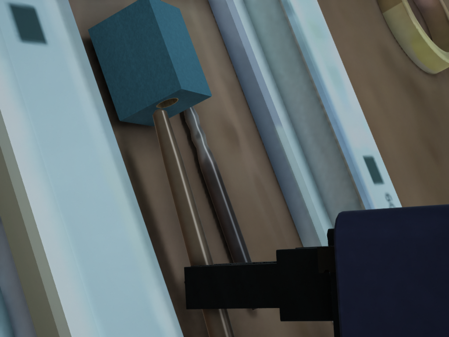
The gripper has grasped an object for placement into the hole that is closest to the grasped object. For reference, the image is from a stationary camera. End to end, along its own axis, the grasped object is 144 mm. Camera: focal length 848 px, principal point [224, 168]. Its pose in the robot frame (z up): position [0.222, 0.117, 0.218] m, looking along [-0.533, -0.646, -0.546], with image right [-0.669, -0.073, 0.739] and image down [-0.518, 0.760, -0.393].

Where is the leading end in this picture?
[158, 109]

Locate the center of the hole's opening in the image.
[167, 103]

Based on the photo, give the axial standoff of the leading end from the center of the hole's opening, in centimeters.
0.4 cm

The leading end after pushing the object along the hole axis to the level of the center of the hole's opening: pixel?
[155, 100]

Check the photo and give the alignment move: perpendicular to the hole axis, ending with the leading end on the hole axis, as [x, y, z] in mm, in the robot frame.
[-7.6, -5.7, -1.7]

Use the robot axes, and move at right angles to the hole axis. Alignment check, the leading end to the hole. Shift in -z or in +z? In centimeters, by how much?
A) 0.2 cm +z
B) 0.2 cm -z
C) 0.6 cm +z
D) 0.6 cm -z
B

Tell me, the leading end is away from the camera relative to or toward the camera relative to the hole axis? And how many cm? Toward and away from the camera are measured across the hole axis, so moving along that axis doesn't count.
Toward, 0.9 cm

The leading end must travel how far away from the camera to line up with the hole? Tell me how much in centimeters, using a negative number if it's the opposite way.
0.9

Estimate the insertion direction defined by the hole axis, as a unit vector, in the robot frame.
[0.60, -0.80, 0.00]

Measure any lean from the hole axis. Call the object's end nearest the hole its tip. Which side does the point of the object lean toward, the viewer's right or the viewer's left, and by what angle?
The viewer's right, 4°

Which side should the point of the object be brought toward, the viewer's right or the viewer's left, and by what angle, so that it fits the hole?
The viewer's left, 4°

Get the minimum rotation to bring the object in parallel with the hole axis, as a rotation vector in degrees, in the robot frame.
[4, 3, 1]
